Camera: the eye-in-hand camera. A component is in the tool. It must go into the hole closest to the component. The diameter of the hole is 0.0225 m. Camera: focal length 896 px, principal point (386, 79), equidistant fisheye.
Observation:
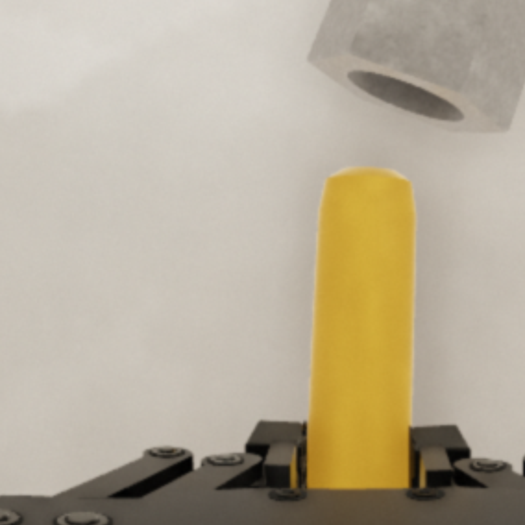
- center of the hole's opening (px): (405, 96)
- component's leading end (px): (368, 170)
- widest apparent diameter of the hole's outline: 124 px
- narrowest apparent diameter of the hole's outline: 26 px
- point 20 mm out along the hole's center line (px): (366, 200)
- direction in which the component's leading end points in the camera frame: [0.03, -0.97, 0.24]
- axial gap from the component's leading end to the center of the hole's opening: 14 mm
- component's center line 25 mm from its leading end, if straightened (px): (320, 297)
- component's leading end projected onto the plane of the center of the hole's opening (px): (395, 100)
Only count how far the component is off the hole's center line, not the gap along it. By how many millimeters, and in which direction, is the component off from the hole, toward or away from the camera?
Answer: 6 mm away from the camera
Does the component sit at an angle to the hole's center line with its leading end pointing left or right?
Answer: left
